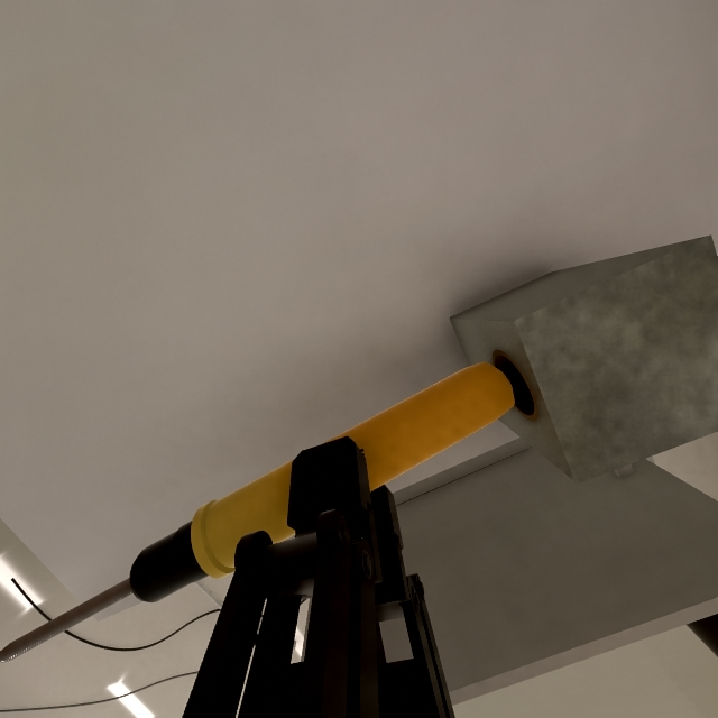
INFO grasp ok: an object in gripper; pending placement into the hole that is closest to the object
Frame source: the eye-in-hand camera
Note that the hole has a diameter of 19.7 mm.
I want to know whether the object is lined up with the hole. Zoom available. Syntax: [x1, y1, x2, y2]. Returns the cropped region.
[330, 280, 560, 510]
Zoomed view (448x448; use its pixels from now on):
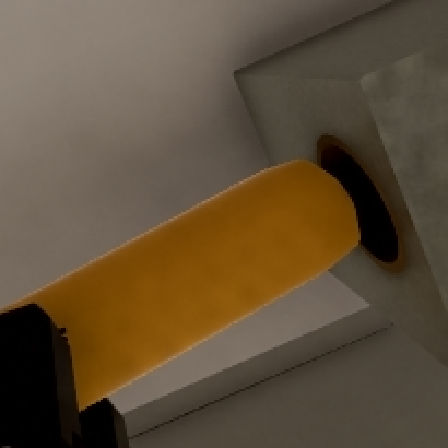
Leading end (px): (333, 197)
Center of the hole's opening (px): (356, 202)
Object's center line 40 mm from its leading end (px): (113, 318)
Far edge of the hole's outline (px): (338, 209)
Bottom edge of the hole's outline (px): (390, 263)
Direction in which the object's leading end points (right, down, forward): [0.88, -0.47, 0.04]
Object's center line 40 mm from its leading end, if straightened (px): (103, 292)
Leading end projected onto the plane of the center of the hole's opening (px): (345, 192)
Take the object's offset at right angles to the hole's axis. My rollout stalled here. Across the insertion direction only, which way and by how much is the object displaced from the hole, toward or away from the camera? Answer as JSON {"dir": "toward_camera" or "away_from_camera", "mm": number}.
{"dir": "away_from_camera", "mm": 2.2}
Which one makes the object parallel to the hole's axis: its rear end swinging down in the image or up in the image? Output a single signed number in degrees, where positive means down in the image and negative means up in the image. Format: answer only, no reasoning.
-6
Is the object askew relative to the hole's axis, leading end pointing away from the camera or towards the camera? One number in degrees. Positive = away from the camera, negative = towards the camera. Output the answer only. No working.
6
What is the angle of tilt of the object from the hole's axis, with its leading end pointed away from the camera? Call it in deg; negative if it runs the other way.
6
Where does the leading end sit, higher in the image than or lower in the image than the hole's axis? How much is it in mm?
Higher, 2.2 mm
